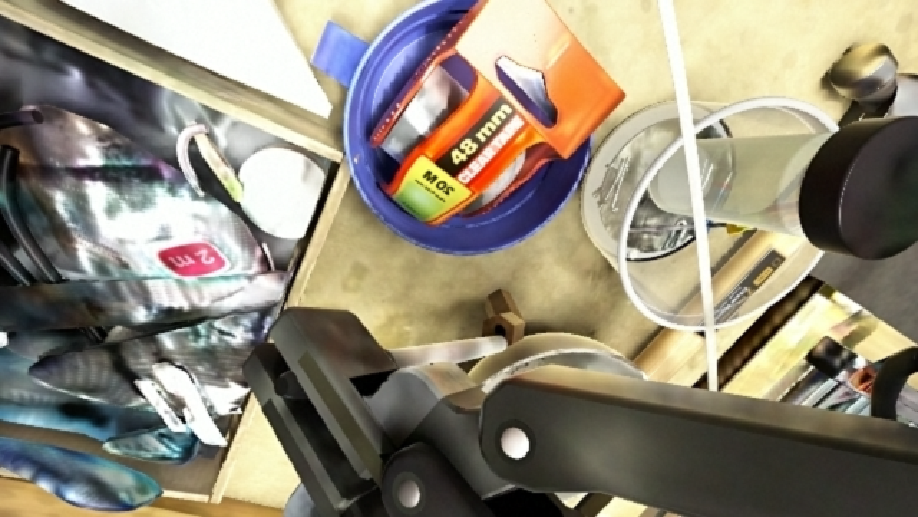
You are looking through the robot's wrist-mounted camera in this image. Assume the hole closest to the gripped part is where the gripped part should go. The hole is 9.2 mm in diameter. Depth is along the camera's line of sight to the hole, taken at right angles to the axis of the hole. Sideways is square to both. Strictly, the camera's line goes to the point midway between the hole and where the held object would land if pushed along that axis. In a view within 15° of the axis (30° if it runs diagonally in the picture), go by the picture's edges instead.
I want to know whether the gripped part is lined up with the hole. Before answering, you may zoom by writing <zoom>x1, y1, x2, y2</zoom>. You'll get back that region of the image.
<zoom>440, 250, 590, 400</zoom>
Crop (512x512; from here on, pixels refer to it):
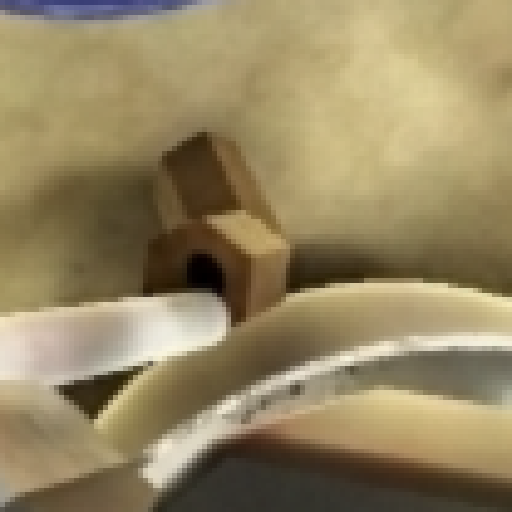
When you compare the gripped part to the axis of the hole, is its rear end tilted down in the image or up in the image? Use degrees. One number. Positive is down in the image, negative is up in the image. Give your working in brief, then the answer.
Leading end at (203, 318)
50 mm back along its center line: (84, 341)
If it were straight, that would be at (89, 368)
The difference has a component of 26.9 px up in the image
At about 8.57 px/mm, that's 26.9 / 8.57 = 3.1 mm
Its rear end leans asin(3.1 / 50) = 4° that way, so its leading end points down in the image
Answer: -4
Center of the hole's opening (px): (195, 280)
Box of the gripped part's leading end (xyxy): [177, 290, 230, 346]
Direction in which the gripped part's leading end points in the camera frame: [0.38, 0.14, 0.91]
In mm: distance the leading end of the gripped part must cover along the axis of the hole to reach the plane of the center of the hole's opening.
Can't tell exactly at this size: about 0 to 11 mm. A closer look would settle it.
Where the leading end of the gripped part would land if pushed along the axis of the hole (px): (204, 317)
